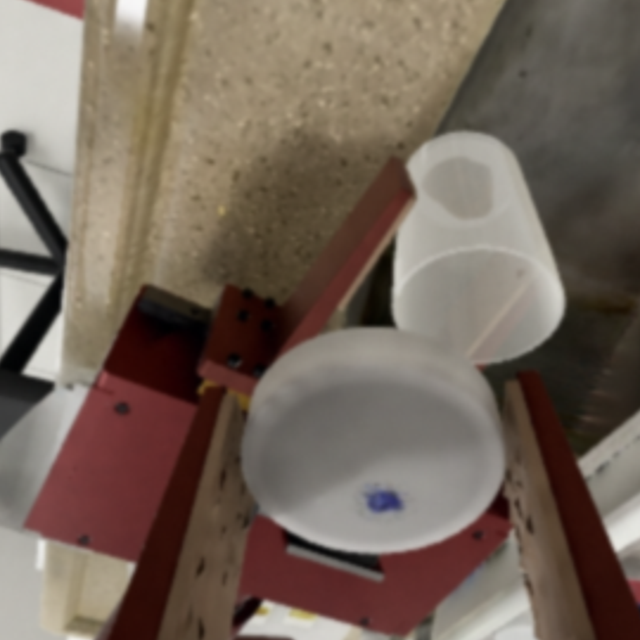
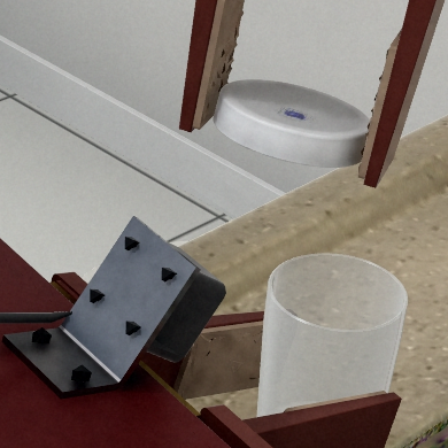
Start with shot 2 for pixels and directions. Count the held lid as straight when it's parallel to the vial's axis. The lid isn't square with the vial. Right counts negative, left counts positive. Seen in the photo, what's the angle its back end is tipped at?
-7°
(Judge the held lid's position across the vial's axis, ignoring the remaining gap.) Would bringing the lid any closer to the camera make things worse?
No
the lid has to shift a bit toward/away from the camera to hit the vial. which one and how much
toward, 15.9 mm
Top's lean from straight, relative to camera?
11° away from the camera.
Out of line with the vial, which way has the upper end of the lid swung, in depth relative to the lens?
Away from the lens
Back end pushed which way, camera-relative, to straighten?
Toward the camera.
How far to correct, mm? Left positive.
-18.9 mm
